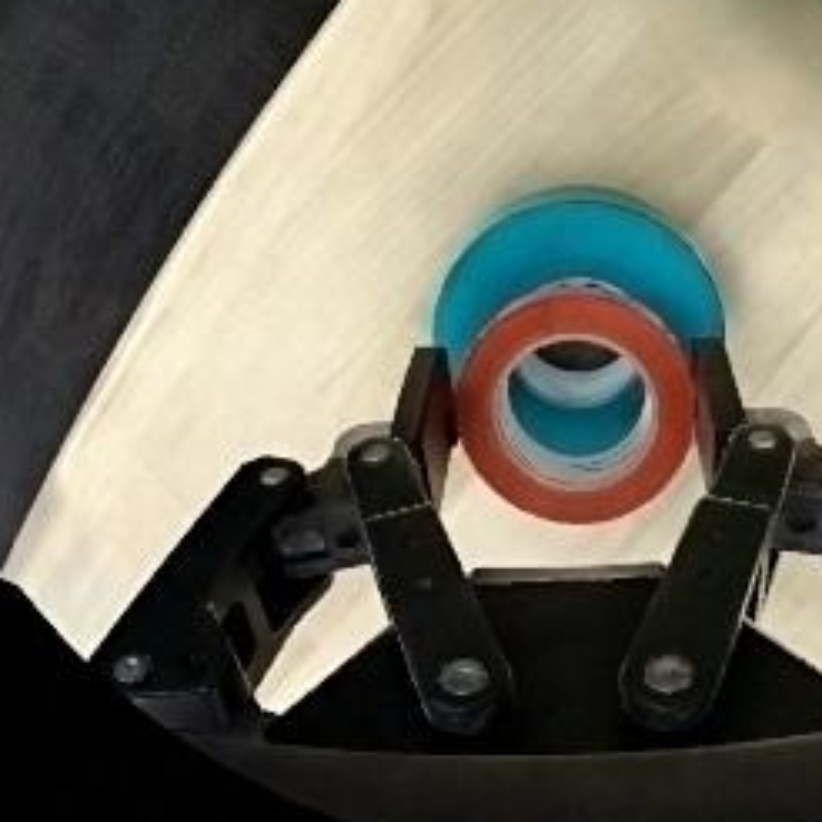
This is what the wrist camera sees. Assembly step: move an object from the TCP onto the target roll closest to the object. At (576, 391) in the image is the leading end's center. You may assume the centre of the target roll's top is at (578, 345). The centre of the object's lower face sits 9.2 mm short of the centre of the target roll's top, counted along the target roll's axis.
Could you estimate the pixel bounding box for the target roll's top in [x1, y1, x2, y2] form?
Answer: [432, 201, 725, 472]

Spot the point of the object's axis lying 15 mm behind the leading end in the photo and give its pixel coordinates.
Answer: (575, 407)

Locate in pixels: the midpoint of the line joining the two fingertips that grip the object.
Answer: (574, 370)

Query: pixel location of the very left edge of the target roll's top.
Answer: (431, 338)

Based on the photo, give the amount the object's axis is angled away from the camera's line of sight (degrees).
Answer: 14°

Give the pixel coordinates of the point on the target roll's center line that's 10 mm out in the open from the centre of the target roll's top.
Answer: (577, 361)

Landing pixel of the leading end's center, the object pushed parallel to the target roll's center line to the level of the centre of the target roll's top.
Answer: (577, 375)

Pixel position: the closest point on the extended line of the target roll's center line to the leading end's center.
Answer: (577, 360)

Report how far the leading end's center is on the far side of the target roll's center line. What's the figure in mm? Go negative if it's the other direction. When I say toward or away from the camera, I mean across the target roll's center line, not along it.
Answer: 8.2

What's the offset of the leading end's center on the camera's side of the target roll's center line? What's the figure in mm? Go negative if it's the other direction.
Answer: -8.2

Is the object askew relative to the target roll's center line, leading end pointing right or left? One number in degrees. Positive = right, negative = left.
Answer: 1

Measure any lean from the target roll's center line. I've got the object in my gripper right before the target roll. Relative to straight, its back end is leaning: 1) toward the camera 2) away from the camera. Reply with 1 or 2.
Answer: 1

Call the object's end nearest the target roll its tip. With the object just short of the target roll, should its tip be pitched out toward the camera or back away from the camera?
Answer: Out toward the camera
